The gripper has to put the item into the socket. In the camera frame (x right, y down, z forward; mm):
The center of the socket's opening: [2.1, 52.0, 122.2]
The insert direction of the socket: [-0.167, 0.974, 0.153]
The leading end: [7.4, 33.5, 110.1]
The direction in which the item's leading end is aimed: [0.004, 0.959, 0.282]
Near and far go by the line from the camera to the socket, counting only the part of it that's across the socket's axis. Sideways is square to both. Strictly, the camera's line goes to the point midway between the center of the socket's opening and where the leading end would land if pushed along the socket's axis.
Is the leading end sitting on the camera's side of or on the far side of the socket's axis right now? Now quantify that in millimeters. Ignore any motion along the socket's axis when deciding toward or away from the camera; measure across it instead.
8.8 mm to the camera's side

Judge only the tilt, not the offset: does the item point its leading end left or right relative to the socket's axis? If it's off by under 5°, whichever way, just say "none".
Right

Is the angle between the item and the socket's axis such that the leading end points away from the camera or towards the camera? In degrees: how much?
9° away

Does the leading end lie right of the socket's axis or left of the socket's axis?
Right
